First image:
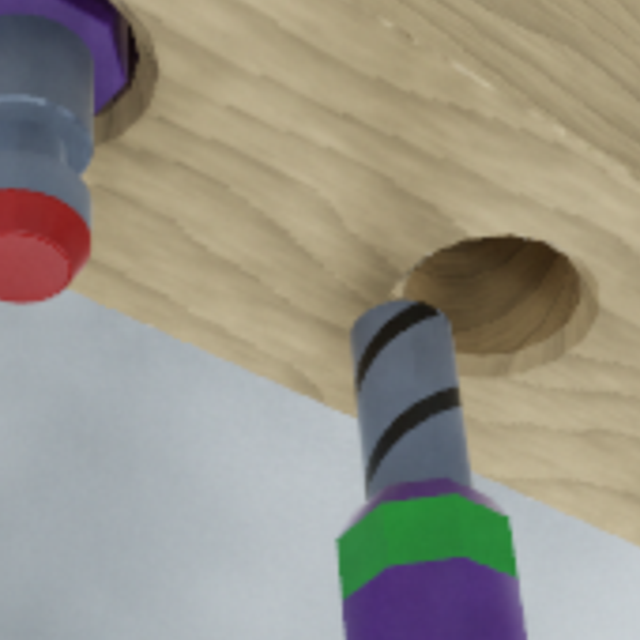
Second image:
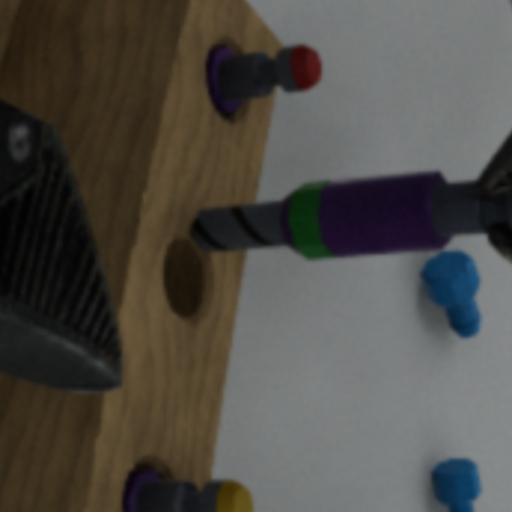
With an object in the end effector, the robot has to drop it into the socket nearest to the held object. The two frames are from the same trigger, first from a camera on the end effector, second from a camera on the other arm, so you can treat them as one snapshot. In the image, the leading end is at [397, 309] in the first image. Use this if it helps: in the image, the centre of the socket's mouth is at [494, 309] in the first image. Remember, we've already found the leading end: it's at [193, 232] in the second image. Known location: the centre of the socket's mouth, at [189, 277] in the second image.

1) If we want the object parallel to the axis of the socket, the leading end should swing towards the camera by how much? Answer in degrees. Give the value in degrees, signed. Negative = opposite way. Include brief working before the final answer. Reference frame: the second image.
Leading end at [193, 232]
50 mm back along its center line: [421, 211]
If it were straight, that would be at [420, 208]
The difference has a component of 0.7 px further from the camera
At about 2.01 px/mm, that's 0.7 / 2.01 = 0.3 mm
Its rear end leans asin(0.3 / 50) = 0° that way
Answer: 0

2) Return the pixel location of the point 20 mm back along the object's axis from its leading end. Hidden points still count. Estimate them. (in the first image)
[419, 489]

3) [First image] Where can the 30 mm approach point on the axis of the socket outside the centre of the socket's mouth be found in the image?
[531, 583]

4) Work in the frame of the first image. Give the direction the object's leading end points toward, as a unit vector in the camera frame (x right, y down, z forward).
[-0.15, -0.81, 0.57]

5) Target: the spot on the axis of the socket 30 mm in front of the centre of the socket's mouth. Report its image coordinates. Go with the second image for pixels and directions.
[320, 265]

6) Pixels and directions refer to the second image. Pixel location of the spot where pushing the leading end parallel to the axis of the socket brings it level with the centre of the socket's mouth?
[186, 232]

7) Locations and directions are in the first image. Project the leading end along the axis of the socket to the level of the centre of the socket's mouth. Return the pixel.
[396, 296]
